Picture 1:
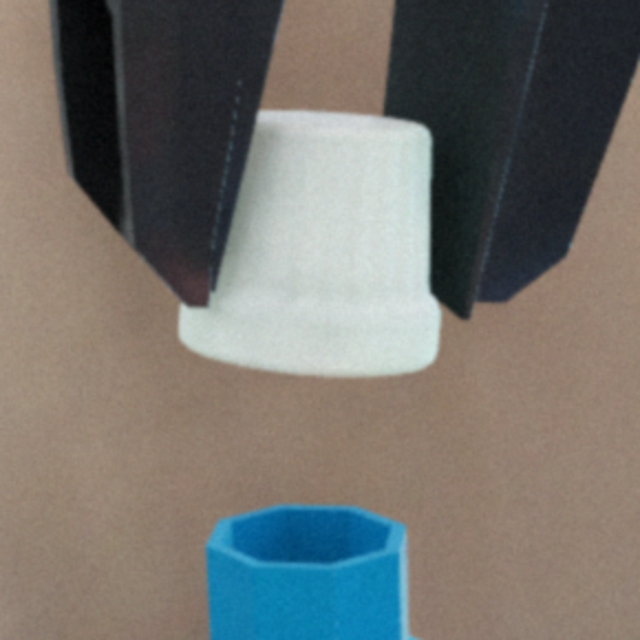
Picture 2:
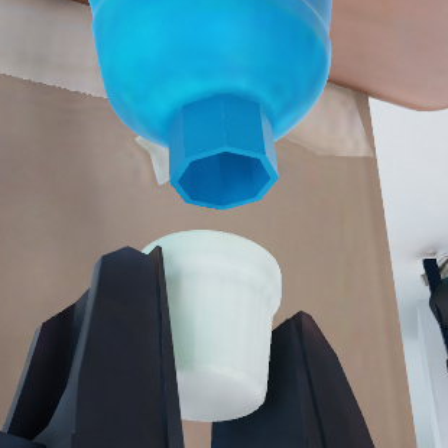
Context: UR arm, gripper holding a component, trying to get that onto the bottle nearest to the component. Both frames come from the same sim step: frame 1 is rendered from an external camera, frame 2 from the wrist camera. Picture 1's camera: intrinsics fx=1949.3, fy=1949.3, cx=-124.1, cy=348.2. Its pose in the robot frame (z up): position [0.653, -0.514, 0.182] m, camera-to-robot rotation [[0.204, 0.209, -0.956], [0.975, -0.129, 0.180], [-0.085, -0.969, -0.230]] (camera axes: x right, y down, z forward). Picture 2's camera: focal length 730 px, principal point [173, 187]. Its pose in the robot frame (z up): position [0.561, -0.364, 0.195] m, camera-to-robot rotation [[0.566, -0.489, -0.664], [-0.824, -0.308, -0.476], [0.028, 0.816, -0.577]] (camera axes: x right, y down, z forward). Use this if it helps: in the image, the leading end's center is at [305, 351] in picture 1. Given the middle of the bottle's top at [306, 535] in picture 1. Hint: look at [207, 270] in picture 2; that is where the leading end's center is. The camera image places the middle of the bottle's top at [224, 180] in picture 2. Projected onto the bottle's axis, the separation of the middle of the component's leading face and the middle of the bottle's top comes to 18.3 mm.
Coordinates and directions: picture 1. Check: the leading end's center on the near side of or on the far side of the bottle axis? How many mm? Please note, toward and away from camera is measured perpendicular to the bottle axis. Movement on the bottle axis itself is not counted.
far side, 4.6 mm

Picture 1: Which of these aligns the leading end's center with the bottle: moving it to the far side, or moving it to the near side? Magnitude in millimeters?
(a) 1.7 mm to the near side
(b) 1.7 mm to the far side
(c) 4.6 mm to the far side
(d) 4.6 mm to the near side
d

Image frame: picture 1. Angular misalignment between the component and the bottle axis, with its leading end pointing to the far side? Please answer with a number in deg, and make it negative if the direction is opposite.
-3

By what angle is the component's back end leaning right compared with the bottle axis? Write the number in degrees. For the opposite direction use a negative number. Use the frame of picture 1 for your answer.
7

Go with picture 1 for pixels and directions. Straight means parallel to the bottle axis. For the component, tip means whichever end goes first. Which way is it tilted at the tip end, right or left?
left

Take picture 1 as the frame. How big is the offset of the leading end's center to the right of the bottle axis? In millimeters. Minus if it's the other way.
0.6

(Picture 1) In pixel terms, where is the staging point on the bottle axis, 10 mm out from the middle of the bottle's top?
[302, 441]

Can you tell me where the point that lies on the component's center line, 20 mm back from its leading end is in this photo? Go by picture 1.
[322, 156]

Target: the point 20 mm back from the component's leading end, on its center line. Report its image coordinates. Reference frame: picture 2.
[201, 375]

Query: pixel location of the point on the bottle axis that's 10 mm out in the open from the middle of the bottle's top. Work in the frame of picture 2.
[228, 224]

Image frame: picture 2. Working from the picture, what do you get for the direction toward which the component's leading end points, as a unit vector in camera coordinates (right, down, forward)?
[0.08, -0.77, 0.63]

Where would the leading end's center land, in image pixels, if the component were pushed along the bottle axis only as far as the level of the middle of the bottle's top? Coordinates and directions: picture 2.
[202, 186]

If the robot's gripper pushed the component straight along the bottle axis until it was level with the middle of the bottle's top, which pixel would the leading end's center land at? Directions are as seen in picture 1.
[311, 520]

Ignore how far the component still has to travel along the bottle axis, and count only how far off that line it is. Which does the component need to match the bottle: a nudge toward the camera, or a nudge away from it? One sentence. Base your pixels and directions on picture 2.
It needs a nudge toward the camera.

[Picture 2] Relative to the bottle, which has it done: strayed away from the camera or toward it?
away

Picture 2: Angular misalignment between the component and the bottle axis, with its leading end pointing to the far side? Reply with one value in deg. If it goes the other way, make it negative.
5

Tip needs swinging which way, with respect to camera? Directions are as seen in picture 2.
Toward the camera.
